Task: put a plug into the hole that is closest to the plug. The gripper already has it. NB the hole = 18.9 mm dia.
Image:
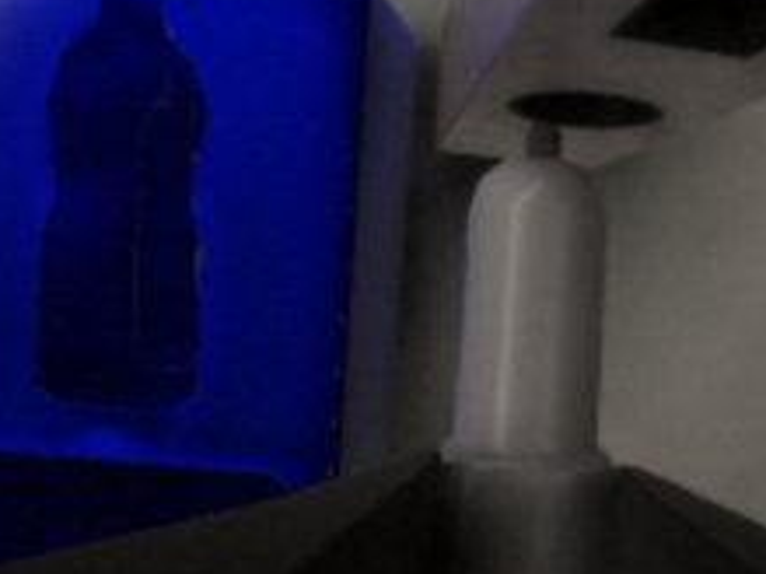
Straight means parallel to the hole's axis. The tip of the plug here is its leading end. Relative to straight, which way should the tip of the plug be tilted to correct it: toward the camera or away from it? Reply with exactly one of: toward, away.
toward
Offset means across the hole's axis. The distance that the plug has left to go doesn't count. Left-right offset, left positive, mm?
5.3 mm
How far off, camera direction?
7.5 mm too close to the camera.
